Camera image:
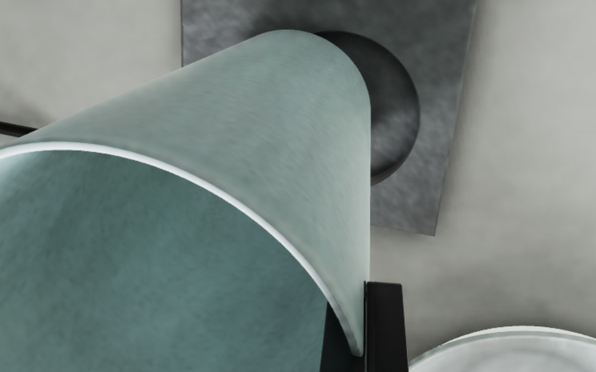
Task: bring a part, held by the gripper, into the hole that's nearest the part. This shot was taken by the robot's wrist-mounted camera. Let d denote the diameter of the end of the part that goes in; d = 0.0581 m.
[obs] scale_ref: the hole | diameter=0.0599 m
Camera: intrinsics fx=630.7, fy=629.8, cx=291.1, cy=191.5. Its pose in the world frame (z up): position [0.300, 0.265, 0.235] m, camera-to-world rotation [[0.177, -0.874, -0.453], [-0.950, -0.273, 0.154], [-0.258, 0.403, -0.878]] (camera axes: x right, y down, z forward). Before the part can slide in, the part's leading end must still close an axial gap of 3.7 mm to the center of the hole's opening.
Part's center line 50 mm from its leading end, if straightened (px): x=248, y=155
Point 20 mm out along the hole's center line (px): x=323, y=133
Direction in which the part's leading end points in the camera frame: [0.24, -0.48, 0.85]

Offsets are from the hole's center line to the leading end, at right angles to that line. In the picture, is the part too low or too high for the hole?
It's too high in the picture.

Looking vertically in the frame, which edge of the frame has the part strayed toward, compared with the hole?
The top edge

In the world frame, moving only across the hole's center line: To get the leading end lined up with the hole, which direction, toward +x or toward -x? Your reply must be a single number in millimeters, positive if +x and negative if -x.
-1

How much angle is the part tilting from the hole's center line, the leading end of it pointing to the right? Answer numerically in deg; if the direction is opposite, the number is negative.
-1.1

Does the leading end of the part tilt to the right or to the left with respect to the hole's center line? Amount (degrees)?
Left, 1.1°

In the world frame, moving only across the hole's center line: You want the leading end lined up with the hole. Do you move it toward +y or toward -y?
-y

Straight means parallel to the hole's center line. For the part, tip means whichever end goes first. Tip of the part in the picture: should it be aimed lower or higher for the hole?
lower
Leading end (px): x=293, y=106
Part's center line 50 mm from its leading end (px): x=252, y=168

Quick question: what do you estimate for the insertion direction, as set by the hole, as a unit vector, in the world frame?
[0.00, 0.00, -1.00]
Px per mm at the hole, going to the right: 2.7

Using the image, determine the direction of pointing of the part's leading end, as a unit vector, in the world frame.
[0.08, 0.03, -1.00]
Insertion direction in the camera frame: [0.26, -0.40, 0.88]
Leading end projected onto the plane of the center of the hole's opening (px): x=295, y=103
